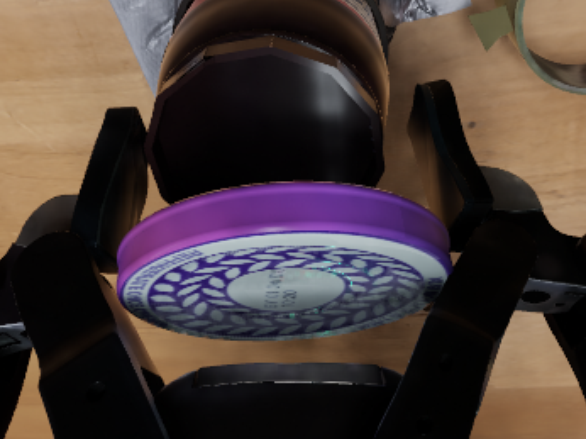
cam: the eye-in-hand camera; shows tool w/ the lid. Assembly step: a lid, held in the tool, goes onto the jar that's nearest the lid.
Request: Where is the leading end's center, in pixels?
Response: (284, 259)
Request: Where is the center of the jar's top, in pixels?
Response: (263, 158)
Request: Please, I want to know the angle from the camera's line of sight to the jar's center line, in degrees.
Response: 34 degrees
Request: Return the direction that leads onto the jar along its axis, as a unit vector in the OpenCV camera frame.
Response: [0.05, -0.44, 0.89]
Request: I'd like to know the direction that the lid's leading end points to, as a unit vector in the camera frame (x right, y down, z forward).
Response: [-0.05, -0.78, 0.63]
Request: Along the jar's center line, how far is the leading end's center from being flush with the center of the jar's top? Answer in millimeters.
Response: 27.5 mm
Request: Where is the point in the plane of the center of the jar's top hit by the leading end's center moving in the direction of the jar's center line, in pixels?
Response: (289, 180)
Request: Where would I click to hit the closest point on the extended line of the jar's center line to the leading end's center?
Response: (252, 235)
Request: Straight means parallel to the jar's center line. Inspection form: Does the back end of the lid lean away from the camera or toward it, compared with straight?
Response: The back end leans 24° away from the camera.
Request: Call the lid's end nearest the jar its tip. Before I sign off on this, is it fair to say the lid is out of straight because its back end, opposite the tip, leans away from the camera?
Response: Yes
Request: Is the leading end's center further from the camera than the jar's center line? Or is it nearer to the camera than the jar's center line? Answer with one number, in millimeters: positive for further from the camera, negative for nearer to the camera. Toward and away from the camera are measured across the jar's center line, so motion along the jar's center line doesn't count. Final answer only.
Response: +5.7
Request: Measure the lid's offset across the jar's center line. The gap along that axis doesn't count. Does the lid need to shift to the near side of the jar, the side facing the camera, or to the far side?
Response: near
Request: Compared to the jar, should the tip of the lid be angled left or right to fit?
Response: Right.
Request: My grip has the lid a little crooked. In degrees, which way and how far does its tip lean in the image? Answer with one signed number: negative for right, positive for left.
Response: 8°
